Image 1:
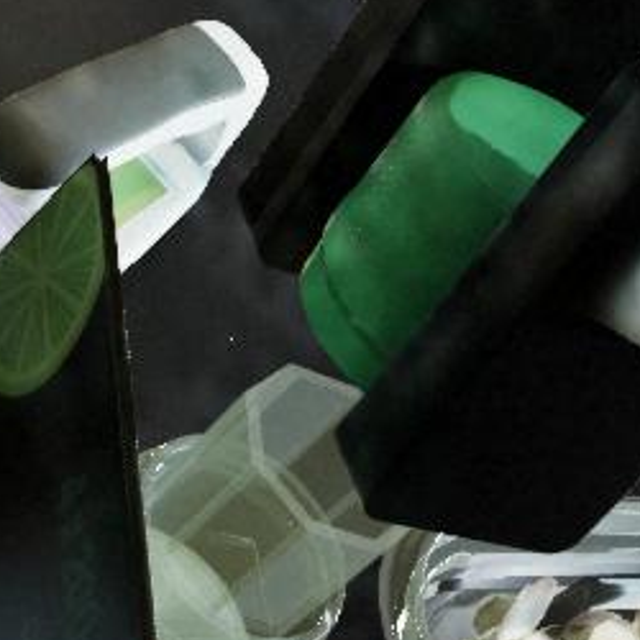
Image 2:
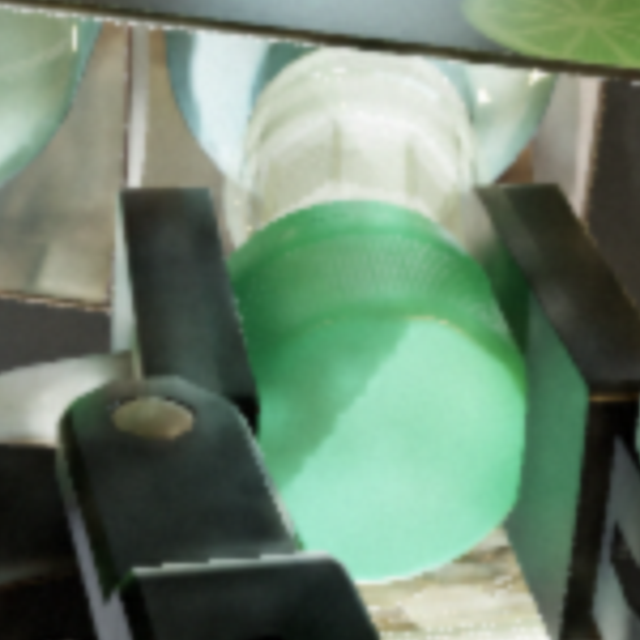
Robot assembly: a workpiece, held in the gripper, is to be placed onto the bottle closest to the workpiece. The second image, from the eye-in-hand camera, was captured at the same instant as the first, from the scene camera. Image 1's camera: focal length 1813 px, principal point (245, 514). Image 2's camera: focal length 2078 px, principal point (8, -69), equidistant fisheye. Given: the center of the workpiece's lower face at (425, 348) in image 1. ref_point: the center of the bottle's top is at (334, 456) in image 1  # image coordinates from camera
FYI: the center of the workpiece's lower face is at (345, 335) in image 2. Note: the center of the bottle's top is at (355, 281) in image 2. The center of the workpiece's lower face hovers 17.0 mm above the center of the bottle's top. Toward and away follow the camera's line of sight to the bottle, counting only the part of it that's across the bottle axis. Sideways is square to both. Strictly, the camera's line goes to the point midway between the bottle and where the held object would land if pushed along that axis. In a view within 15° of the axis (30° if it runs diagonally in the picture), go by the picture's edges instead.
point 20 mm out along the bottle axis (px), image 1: (474, 329)
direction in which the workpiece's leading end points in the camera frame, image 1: [-0.50, 0.64, 0.59]
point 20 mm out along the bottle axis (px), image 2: (350, 387)
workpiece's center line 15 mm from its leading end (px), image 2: (371, 421)
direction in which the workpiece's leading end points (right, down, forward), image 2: [0.01, -0.26, 0.97]
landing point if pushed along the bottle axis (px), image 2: (349, 249)
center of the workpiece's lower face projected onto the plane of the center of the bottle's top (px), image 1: (307, 457)

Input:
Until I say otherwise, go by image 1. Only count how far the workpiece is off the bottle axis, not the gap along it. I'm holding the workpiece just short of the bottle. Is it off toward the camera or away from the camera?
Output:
It's off toward the camera.

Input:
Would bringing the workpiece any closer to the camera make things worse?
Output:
Yes

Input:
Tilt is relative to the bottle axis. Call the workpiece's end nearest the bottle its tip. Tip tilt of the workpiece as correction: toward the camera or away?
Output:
As correction, the tip should be tilted 5° away from the camera.

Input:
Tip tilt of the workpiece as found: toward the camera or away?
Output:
As found, the tip is tilted 5° toward the camera.

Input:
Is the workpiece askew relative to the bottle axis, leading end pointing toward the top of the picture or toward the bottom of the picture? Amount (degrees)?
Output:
down, 8°

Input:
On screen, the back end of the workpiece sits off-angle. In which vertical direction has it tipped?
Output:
Up

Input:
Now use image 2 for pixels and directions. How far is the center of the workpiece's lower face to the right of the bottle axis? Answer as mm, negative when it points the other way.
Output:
-0.6

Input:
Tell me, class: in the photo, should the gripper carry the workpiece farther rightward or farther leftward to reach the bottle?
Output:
It should carry it farther rightward.
